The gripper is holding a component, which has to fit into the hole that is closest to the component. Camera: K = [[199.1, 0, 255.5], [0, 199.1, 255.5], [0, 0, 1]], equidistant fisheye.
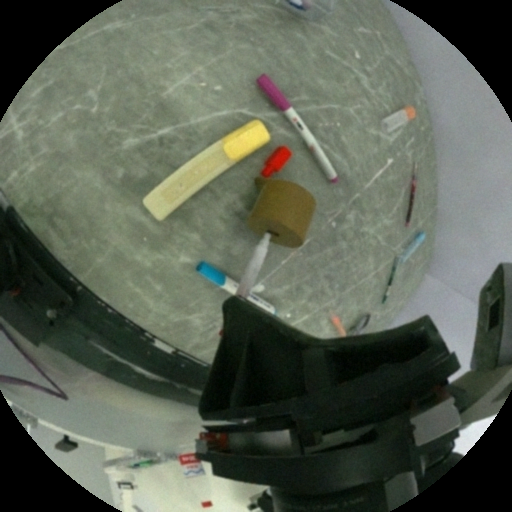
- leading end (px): (269, 230)
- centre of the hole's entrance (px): (274, 233)
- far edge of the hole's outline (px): (273, 235)
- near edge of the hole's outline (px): (275, 231)
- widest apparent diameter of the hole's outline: 11 px
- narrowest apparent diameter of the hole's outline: 4 px
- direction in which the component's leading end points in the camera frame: [0.39, -0.88, 0.27]
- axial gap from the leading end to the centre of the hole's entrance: 0.5 mm
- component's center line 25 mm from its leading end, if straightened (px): (256, 259)
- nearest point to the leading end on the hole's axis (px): (274, 234)
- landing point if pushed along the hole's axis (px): (269, 229)

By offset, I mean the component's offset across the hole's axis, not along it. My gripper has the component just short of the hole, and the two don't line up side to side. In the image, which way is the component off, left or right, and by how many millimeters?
Left, 4.5 mm

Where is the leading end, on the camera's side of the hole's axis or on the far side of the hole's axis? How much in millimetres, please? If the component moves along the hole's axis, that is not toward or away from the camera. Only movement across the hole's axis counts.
Hard to tell from this view: probably between 5.0 mm to the camera's side and 5.0 mm to the far side. A closer look or another angle would help.
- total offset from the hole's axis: 5.8 mm
